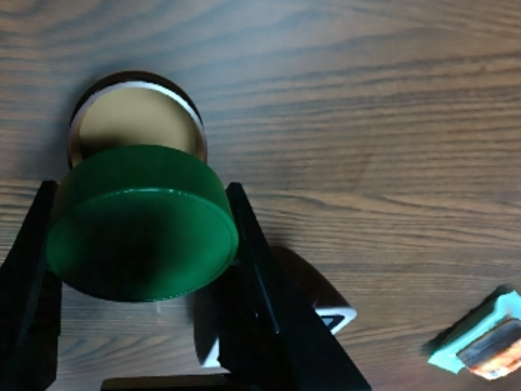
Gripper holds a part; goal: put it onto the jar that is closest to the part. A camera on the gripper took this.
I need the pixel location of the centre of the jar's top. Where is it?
(139, 159)
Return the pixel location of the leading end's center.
(144, 217)
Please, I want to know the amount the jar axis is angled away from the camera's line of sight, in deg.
16°
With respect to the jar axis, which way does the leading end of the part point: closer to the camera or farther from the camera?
Closer
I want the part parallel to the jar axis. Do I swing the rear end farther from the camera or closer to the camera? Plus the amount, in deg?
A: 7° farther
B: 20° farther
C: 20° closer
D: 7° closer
C
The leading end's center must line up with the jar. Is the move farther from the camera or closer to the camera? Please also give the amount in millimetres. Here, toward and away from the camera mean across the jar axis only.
Closer, 18.6 mm
